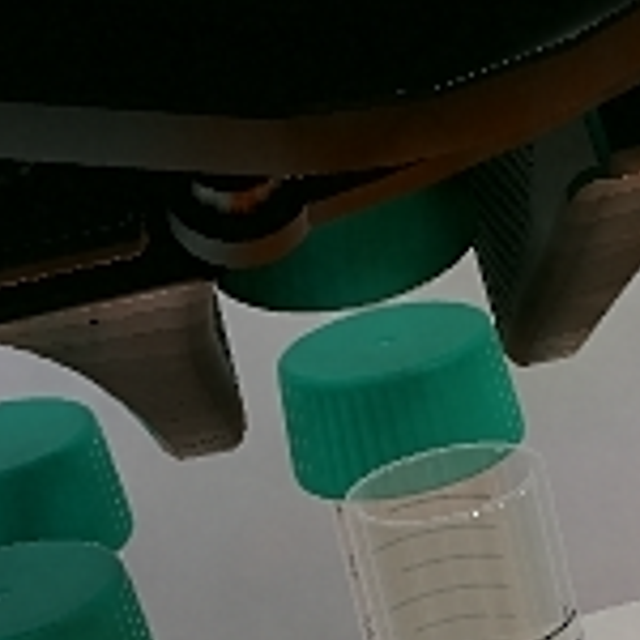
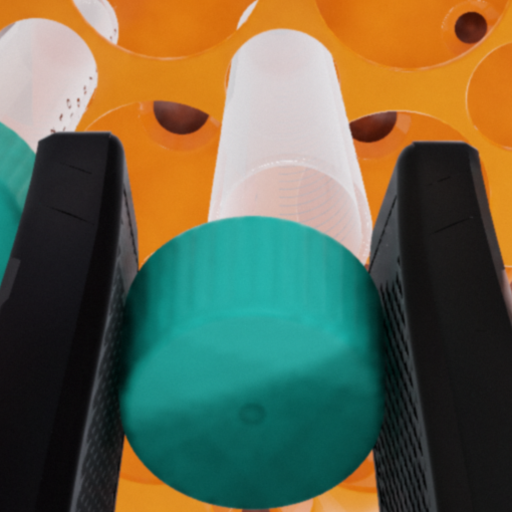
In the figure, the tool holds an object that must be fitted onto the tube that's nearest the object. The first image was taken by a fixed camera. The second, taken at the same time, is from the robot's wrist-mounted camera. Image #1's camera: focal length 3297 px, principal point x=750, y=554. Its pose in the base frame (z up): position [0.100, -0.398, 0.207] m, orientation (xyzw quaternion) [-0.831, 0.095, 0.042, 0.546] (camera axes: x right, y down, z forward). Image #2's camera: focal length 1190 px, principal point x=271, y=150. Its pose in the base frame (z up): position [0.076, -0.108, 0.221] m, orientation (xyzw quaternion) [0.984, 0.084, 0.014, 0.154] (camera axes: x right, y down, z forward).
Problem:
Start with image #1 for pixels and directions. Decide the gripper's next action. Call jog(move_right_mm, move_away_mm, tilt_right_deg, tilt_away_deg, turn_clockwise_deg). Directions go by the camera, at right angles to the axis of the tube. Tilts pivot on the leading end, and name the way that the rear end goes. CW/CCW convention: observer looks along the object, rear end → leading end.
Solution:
jog(3.4, -0.1, -1, 11, 0)
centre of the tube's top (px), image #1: x=444, y=483
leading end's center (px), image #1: x=344, y=244
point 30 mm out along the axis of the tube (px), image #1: x=361, y=126
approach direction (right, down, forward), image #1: [0.17, 0.90, 0.40]
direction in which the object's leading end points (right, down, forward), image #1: [0.12, 0.82, 0.56]
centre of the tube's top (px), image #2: x=289, y=233
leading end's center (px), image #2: x=253, y=324
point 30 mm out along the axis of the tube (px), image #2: x=296, y=381
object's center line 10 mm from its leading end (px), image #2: x=252, y=405
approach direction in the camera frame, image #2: [0.00, -0.31, 0.95]
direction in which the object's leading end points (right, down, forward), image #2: [0.00, -0.48, 0.88]
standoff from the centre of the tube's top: 21 mm
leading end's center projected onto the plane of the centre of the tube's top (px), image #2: x=256, y=229
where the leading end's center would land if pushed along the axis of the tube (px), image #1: x=402, y=492
